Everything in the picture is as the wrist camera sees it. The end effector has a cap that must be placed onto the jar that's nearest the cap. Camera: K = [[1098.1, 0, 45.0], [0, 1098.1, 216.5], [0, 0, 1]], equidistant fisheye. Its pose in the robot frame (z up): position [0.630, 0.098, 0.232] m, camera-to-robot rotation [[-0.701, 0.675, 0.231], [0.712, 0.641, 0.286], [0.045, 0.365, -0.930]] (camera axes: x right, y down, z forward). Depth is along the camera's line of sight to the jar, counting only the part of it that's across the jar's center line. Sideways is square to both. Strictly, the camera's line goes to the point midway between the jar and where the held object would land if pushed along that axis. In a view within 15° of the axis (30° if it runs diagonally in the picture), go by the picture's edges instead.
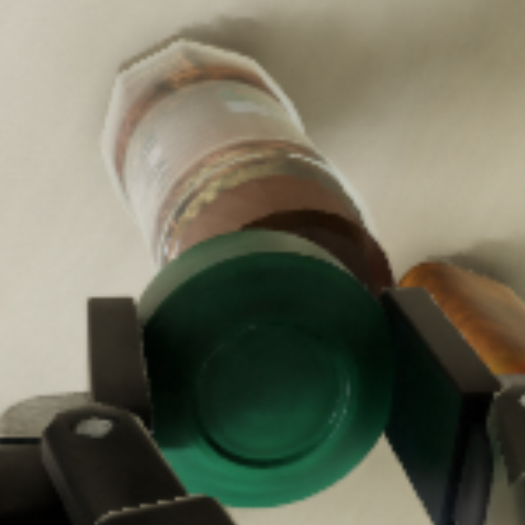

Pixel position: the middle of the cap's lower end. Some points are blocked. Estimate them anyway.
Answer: (249, 349)

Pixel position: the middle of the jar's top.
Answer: (294, 311)

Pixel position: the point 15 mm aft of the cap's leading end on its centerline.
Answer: (266, 385)

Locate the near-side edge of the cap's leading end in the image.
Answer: (194, 243)

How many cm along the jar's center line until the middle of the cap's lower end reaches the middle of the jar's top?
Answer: 0.40 cm

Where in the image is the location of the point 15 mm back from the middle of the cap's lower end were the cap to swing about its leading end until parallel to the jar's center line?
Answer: (270, 397)

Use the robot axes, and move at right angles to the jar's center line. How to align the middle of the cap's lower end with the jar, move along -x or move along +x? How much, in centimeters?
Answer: -x, 0.89 cm

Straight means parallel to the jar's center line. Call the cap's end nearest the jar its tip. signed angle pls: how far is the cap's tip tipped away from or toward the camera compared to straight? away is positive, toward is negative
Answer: +8°

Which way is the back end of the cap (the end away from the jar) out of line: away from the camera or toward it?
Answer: Toward it

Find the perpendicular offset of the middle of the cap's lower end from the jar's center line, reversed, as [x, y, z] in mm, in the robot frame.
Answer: [-8.9, 2.5, 0.0]

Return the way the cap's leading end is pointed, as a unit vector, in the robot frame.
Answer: [0.05, 0.13, -0.99]

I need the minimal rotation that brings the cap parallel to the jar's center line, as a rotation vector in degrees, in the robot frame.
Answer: [-8, 3, 0]
